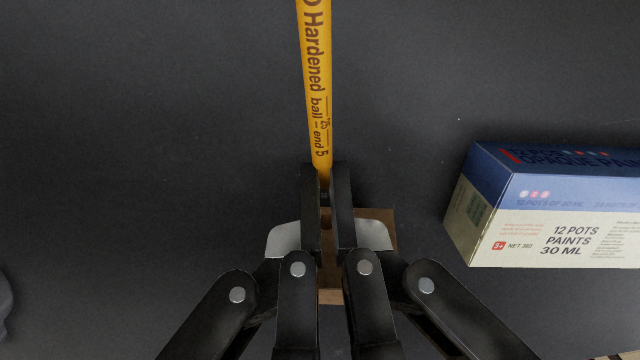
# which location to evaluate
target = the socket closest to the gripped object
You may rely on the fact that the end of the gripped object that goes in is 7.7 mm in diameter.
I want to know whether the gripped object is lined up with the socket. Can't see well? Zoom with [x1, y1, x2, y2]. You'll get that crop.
[250, 120, 370, 240]
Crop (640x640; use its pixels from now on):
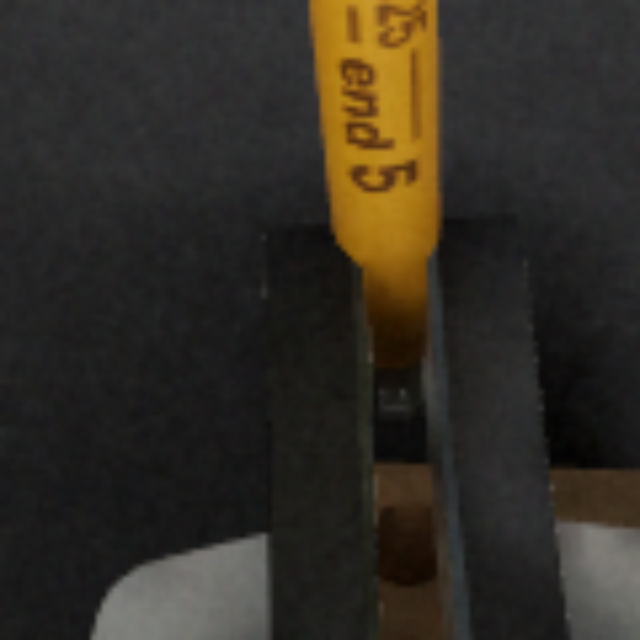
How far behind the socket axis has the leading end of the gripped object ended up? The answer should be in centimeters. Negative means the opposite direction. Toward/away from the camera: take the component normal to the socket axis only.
-0.20
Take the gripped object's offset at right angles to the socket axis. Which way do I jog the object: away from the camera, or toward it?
away
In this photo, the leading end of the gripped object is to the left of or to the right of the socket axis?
Left
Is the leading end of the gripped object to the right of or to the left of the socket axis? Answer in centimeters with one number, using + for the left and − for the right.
0.20
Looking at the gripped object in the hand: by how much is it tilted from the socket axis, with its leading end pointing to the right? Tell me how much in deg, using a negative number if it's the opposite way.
3.2
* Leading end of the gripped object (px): [395, 399]
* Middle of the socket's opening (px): [407, 543]
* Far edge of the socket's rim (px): [410, 501]
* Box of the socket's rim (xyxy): [361, 501, 454, 586]
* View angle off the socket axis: 25.2°
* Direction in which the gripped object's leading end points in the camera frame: [0.04, 0.54, 0.84]
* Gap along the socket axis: 3.25 cm
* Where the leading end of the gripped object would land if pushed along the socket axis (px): [387, 559]
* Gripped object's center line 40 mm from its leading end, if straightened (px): [412, 87]
